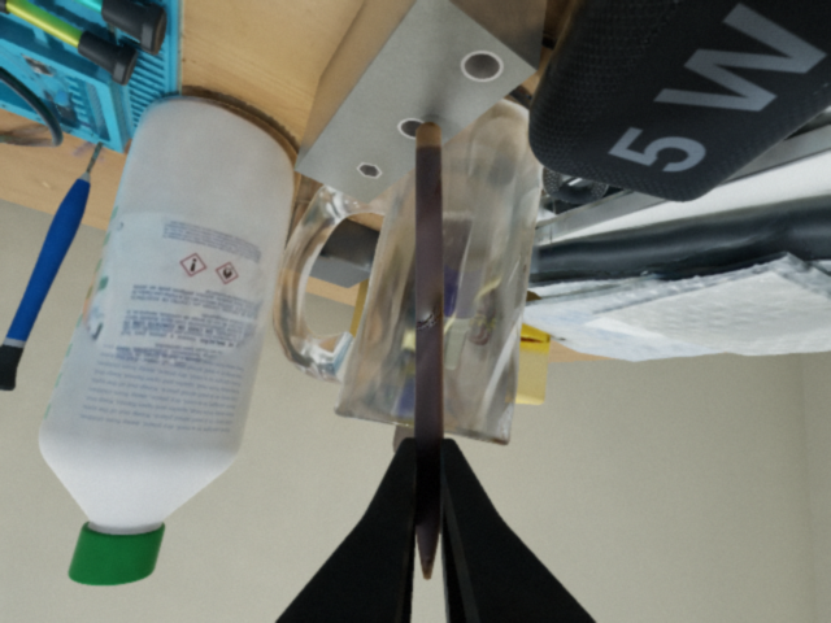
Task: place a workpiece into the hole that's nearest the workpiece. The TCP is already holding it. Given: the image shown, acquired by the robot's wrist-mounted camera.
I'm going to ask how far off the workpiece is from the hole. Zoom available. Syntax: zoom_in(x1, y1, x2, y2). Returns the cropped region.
zoom_in(350, 90, 490, 230)
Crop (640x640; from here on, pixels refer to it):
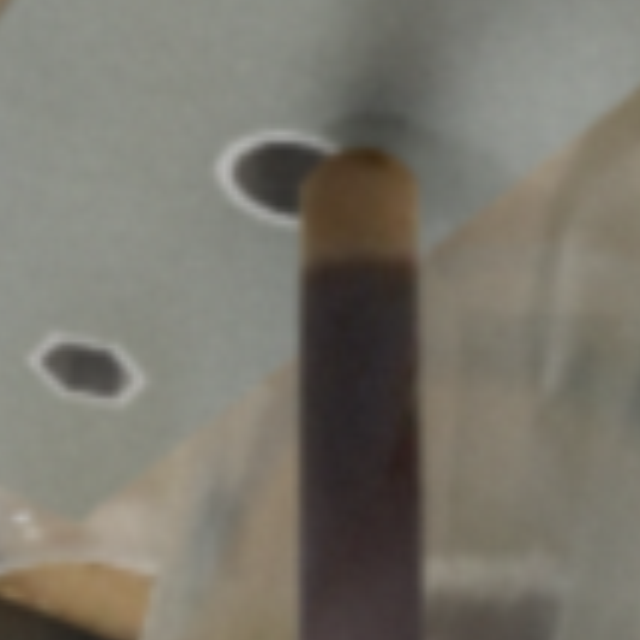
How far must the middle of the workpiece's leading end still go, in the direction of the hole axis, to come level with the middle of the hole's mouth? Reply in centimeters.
0.3 cm
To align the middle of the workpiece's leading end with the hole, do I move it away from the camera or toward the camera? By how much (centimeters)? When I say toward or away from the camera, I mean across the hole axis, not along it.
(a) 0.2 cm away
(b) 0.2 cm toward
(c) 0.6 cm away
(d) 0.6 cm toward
c
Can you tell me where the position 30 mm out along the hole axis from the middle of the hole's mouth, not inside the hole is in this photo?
(216, 556)
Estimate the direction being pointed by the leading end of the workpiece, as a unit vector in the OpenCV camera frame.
[0.01, -0.97, 0.25]
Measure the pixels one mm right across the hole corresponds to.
14.3
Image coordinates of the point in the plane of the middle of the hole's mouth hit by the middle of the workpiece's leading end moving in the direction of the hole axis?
(366, 138)
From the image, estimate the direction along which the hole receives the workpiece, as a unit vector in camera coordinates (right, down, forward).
[0.17, -0.95, 0.26]
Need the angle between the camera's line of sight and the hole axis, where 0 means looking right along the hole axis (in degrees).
52°
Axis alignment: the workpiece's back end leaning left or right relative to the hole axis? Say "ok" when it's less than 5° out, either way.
Right
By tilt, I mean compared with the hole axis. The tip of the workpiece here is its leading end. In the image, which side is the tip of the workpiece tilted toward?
Left
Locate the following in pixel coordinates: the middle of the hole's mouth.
(294, 180)
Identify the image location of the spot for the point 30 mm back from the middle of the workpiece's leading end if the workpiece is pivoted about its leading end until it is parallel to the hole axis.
(281, 567)
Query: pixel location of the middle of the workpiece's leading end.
(359, 173)
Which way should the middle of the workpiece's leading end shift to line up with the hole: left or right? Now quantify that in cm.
Left, 0.4 cm
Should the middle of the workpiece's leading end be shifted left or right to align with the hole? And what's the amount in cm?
Left, 0.4 cm
